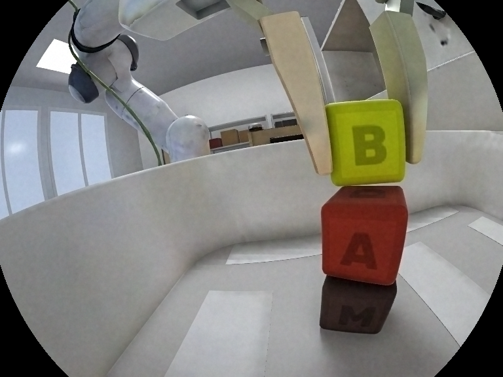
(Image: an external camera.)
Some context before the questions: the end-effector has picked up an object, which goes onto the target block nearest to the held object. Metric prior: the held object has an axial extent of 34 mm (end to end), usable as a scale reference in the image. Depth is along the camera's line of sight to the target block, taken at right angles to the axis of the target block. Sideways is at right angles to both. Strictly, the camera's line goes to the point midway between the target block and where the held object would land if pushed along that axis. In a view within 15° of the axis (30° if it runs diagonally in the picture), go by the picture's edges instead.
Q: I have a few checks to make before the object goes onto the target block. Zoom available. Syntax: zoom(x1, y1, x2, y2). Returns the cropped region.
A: zoom(300, 90, 450, 240)
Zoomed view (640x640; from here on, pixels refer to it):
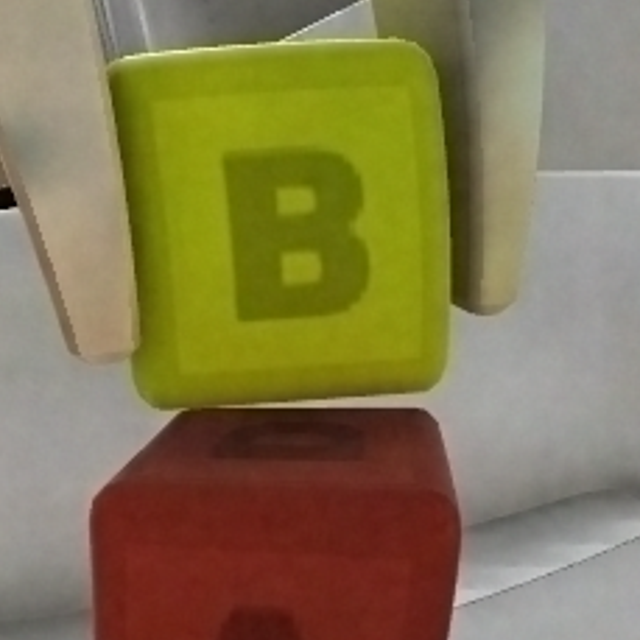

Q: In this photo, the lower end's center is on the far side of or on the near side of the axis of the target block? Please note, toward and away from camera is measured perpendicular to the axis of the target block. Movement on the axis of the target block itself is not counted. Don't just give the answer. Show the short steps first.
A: Lower end at (269, 359), target block at (289, 440)
Gap along the axis ≈ 5.4 mm
Pushed straight on, it lands at (272, 405)
Its miss has a component of 34.7 px to the far side
Scale that way ≈ 2.29 px/mm
Offset = 34.7 / 2.29 = 15.2 mm
So: far side

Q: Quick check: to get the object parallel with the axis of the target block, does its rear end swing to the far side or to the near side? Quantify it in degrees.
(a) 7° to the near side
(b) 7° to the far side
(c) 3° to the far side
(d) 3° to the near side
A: b

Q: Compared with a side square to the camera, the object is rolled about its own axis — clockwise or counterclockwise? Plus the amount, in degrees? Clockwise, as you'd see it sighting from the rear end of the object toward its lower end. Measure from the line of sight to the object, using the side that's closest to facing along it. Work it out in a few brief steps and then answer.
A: Across its lower end, its midline runs from (135, 369) to (395, 351)
Square to the camera, that would run from (136, 361) to (402, 359)
So it's rolled about 12° counterclockwise
So: counterclockwise, 12°

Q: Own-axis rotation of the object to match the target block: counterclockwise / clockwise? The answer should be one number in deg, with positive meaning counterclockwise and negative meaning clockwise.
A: -19

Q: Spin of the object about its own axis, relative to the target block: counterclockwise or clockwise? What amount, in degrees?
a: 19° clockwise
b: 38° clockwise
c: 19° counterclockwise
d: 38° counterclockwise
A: c

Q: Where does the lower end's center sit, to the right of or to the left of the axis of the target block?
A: left

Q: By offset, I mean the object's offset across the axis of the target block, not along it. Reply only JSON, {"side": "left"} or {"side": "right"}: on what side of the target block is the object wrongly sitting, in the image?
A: {"side": "left"}

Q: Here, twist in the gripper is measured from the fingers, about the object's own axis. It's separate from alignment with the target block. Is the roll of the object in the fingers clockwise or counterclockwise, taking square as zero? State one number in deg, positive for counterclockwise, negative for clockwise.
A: -8

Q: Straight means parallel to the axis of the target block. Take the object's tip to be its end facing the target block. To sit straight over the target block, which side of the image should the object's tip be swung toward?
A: Right

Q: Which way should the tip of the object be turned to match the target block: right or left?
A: Right
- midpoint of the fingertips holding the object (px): (290, 314)
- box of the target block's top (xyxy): [89, 402, 456, 499]
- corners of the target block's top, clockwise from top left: (89, 487), (178, 403), (432, 402), (456, 499)
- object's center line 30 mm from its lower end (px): (247, 95)
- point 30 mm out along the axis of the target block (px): (259, 129)
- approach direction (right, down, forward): [0.17, 0.97, 0.18]
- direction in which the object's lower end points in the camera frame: [0.20, 0.93, 0.30]
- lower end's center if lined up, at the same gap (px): (287, 386)
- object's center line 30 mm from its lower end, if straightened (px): (236, 99)
